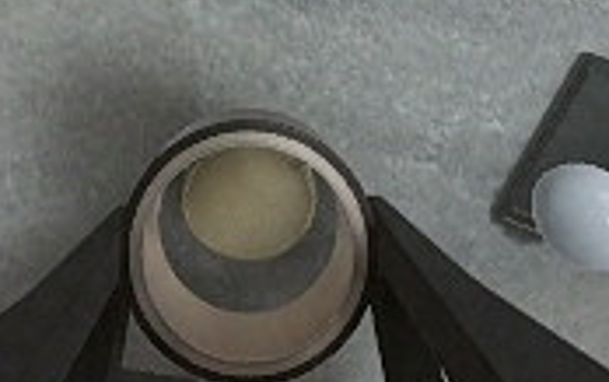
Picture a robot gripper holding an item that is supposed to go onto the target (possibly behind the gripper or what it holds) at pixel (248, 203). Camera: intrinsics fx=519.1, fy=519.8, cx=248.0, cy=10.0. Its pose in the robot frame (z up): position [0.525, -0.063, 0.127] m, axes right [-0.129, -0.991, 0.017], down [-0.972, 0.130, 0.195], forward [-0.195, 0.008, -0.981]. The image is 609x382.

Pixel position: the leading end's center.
(248, 220)

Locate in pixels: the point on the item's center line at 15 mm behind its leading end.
(248, 248)

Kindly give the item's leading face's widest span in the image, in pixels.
228 px

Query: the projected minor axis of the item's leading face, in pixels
222 px

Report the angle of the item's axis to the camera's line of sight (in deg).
19.0 deg

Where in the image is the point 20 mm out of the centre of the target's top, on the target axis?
(250, 260)

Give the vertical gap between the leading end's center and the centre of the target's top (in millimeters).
7.6 mm

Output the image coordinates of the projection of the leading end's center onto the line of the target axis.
(249, 222)

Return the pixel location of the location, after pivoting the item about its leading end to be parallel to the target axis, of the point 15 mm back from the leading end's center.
(249, 267)

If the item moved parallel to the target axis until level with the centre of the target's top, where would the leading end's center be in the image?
(247, 201)

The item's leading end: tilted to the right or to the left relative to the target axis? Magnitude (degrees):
right, 0.4 deg

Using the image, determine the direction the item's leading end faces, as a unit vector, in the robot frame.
[-0.25, 0.02, -0.97]

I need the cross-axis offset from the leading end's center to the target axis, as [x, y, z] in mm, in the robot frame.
[-0.5, -0.2, 0.0]

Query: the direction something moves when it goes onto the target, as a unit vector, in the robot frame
[0.00, 0.00, -1.00]

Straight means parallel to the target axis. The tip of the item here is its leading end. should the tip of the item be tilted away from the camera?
no

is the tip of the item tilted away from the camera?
yes
